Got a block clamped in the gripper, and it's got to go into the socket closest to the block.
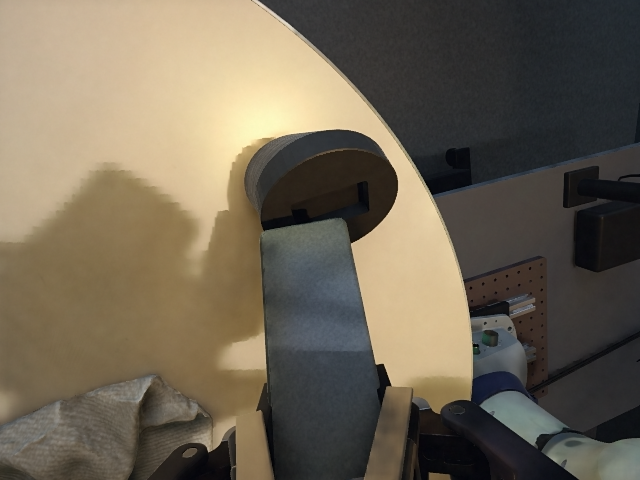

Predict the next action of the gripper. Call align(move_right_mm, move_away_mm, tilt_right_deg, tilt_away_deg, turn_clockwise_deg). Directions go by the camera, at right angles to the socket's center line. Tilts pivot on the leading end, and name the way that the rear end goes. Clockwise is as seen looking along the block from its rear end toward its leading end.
align(21.4, 11.5, 10, -3, -1)

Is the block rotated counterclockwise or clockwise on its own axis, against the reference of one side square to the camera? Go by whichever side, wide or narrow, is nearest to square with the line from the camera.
Counterclockwise

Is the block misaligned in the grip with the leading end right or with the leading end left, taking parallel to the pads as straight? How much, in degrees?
0°
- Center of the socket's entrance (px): [331, 208]
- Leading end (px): [305, 235]
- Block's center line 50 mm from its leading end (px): [315, 314]
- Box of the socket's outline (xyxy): [289, 179, 369, 234]
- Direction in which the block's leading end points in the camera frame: [-0.13, -0.83, 0.54]
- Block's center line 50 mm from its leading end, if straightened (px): [330, 307]
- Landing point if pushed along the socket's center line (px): [296, 209]
